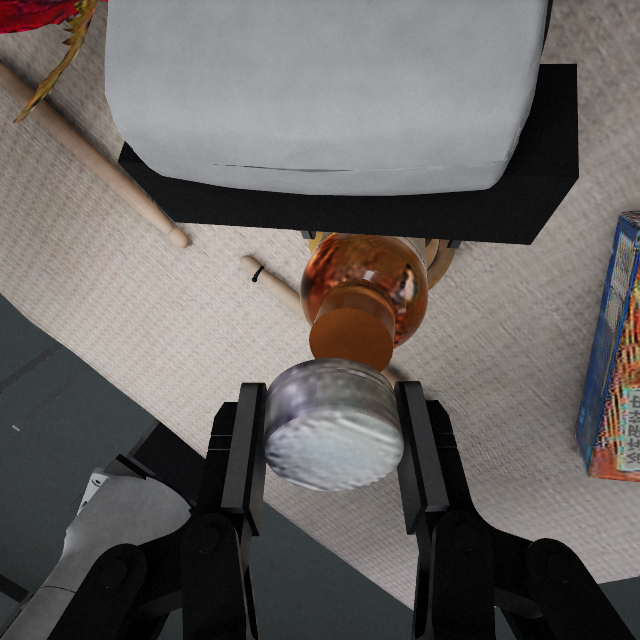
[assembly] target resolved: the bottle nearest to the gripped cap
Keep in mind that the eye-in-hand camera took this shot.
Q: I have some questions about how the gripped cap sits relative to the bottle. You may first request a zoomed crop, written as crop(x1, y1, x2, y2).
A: crop(210, 290, 460, 540)
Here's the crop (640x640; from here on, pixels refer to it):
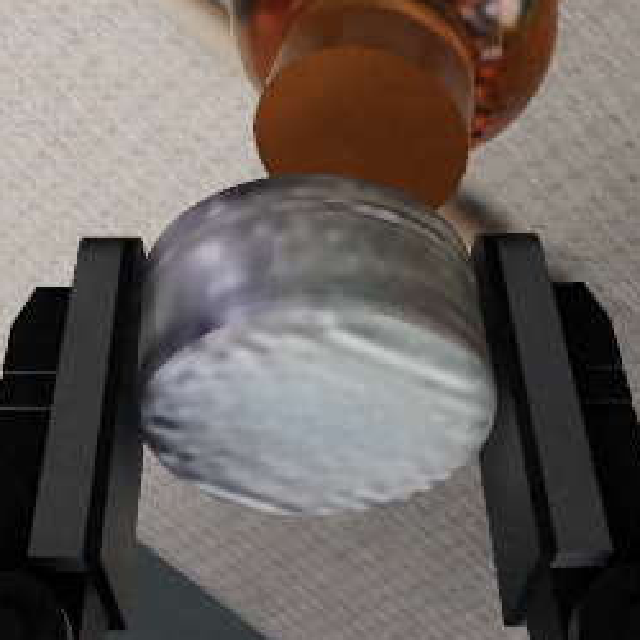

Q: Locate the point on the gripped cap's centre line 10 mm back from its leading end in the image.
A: (309, 359)

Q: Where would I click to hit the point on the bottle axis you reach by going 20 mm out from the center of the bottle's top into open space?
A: (335, 221)

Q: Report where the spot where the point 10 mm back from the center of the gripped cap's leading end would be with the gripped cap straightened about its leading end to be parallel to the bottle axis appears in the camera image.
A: (289, 349)

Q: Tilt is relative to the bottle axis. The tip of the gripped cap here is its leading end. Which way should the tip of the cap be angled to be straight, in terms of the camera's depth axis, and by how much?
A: Away from the camera, 5°

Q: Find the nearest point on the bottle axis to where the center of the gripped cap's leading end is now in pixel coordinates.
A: (307, 312)

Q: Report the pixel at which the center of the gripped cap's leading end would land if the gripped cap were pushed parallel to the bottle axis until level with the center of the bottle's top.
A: (359, 124)

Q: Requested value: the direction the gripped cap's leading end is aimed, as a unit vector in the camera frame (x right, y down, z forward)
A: [-0.01, -0.62, 0.78]

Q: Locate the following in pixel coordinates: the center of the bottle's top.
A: (358, 142)

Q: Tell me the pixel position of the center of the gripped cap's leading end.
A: (307, 291)

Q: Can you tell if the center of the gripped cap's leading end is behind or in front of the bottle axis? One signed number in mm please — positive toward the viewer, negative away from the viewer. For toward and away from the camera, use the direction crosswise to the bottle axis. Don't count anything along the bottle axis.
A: 3.4
